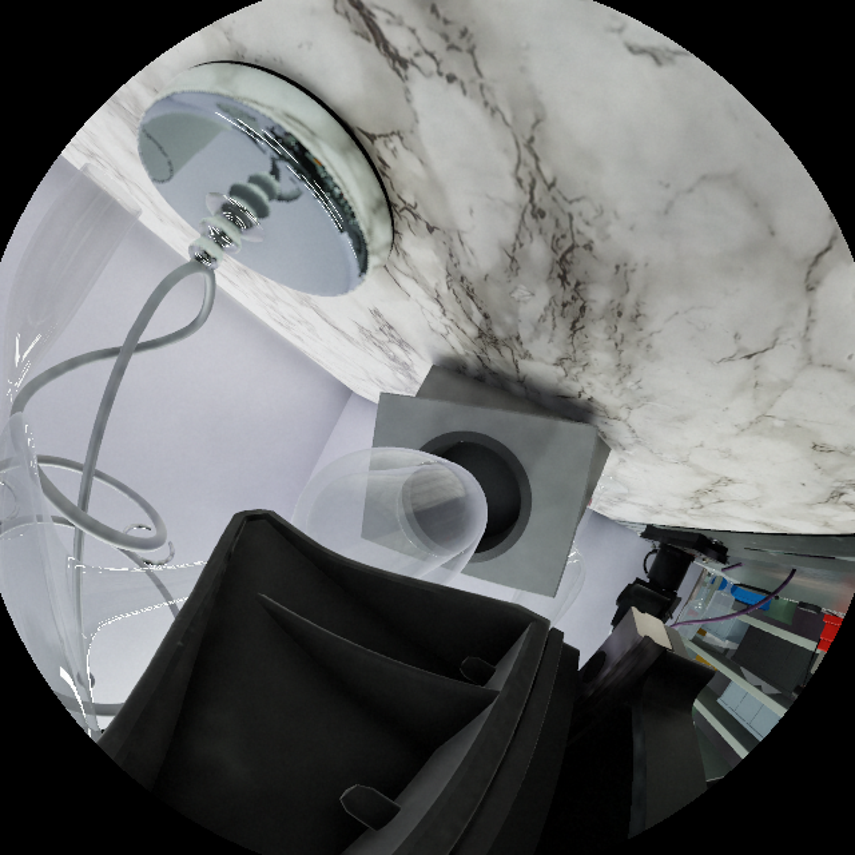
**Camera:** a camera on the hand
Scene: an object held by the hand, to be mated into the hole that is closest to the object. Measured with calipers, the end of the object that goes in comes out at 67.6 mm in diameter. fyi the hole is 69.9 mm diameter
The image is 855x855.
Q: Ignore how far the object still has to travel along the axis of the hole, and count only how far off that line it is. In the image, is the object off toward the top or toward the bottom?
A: Bottom
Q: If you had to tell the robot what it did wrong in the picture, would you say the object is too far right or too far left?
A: I'd say it's too far left.
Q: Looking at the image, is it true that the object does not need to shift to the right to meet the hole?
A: No
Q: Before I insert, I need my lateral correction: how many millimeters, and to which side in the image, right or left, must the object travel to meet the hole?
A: 10.4 mm, right
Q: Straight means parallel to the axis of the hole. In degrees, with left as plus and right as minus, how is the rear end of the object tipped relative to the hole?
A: +2.5°
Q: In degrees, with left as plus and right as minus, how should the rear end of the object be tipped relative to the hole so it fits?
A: -2.5°
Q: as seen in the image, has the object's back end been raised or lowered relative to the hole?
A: it's been raised.
